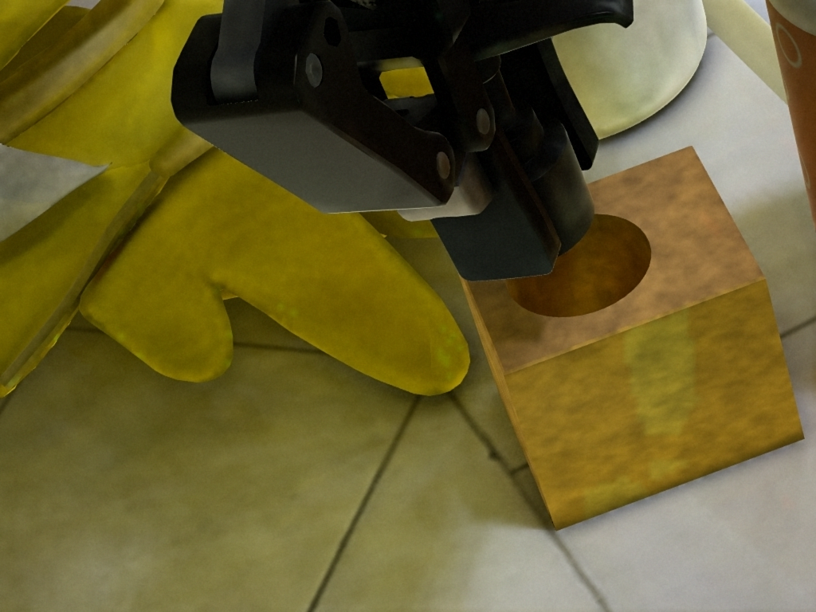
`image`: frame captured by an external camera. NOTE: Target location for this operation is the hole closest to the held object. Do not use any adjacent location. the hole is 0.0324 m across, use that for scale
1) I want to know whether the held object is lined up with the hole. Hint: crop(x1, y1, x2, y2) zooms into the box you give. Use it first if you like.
crop(340, 110, 690, 460)
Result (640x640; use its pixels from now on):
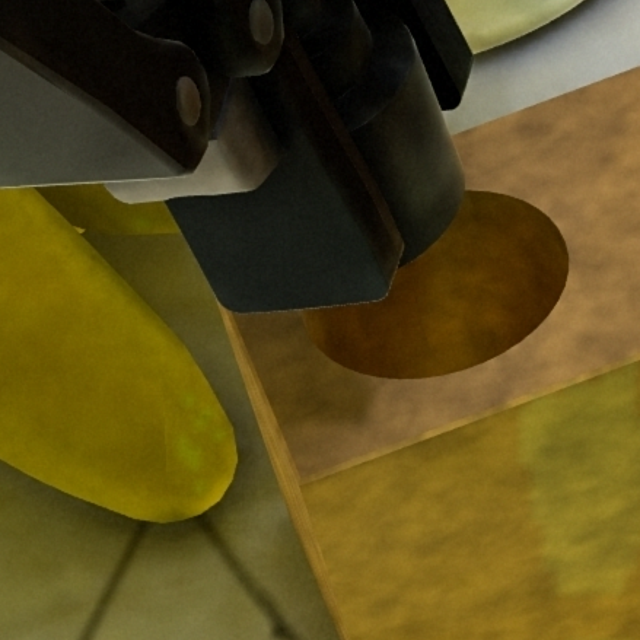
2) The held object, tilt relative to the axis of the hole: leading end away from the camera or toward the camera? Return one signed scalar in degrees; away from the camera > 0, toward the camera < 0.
1
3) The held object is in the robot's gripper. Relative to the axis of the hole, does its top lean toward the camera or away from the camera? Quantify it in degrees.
toward, 1°
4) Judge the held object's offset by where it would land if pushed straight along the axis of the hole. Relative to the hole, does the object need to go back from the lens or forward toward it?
Back from the lens, 2.1 mm.
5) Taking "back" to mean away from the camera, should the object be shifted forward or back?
back
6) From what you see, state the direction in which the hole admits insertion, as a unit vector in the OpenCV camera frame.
[0.26, 0.72, 0.65]
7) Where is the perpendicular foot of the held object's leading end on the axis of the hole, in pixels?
(403, 180)
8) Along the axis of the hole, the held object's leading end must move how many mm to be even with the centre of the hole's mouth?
16.2 mm
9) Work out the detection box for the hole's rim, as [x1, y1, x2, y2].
[302, 190, 567, 378]
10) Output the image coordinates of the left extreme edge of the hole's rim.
(302, 323)
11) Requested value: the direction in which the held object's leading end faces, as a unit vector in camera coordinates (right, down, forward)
[0.32, 0.68, 0.66]
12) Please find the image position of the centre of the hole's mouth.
(434, 283)
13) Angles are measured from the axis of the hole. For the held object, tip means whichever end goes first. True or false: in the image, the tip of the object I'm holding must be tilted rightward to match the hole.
False
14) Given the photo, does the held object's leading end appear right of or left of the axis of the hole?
left
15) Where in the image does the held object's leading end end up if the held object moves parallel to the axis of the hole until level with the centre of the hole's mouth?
(386, 309)
